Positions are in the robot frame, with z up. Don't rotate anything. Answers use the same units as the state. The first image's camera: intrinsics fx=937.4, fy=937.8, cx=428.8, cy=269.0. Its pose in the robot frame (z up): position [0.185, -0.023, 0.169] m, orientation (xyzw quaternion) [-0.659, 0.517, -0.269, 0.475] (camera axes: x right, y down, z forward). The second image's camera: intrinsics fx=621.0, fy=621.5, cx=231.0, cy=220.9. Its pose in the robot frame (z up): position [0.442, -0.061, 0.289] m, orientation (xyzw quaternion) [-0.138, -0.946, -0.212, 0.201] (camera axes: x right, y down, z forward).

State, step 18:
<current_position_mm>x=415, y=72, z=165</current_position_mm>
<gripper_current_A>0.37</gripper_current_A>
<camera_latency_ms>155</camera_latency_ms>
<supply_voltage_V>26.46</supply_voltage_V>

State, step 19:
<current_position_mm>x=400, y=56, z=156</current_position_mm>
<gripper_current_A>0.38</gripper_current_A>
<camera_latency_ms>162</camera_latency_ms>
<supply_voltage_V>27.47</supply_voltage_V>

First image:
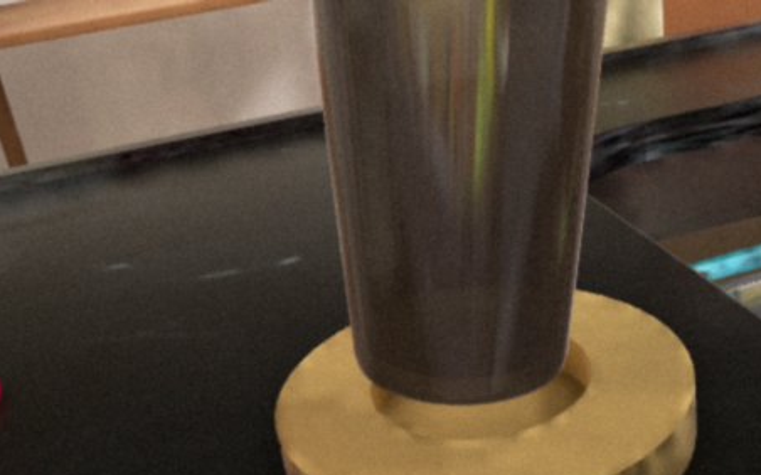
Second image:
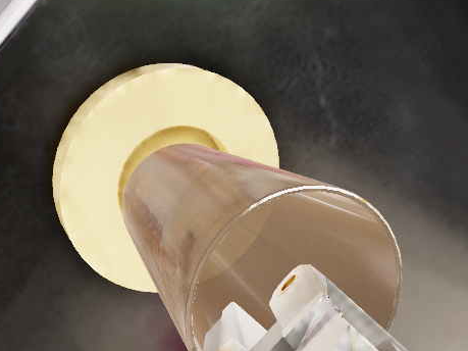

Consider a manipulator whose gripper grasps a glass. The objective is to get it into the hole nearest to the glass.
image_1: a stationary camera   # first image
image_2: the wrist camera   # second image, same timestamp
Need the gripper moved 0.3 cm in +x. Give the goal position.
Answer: x=403, y=56, z=156
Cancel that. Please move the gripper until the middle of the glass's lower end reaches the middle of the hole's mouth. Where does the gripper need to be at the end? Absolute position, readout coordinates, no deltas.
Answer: x=398, y=51, z=152
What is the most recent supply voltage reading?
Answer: 27.47 V
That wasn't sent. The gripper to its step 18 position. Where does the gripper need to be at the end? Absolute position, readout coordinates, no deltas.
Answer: x=415, y=72, z=165
